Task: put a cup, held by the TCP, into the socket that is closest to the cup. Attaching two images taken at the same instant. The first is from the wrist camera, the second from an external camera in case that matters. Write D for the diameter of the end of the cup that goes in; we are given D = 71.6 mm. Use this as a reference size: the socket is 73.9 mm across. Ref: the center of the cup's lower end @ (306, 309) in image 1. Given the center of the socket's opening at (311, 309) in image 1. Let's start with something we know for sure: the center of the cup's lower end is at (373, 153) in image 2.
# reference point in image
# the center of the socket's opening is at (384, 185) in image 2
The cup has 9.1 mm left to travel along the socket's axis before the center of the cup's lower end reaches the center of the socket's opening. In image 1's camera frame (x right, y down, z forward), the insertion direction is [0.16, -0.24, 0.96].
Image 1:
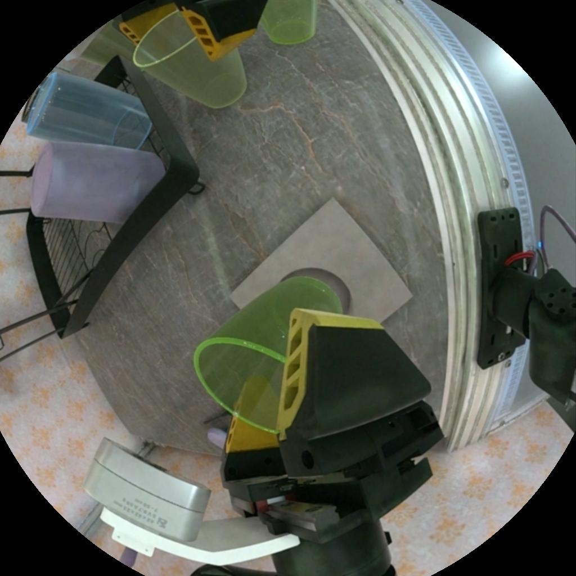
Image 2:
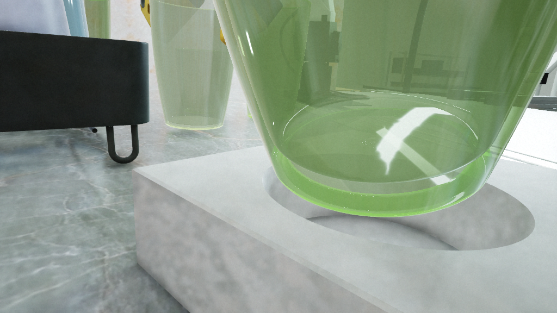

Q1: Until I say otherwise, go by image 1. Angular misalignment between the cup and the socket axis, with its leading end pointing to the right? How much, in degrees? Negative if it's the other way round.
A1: +9

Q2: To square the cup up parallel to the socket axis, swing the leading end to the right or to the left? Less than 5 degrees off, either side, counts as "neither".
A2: left

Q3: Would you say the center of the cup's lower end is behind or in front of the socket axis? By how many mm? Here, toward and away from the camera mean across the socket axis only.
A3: in front, 2.2 mm

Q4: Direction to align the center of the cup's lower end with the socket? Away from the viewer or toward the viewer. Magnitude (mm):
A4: away, 2.2 mm

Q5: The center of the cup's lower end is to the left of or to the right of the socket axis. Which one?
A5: left

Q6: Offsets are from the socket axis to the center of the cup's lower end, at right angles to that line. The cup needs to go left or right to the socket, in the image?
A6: Right

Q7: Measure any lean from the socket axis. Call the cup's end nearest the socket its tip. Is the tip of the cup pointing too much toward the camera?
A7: Yes

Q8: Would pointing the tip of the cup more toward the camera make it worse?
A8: Yes
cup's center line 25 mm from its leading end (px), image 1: (296, 327)
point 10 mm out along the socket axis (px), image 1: (310, 313)
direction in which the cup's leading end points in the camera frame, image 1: [0.35, -0.45, 0.82]
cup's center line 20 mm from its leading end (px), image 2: (374, 89)
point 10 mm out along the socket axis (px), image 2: (389, 153)
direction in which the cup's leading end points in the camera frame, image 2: [0.12, 0.86, 0.49]
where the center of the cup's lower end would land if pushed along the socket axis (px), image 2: (369, 181)
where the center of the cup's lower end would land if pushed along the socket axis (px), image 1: (307, 306)
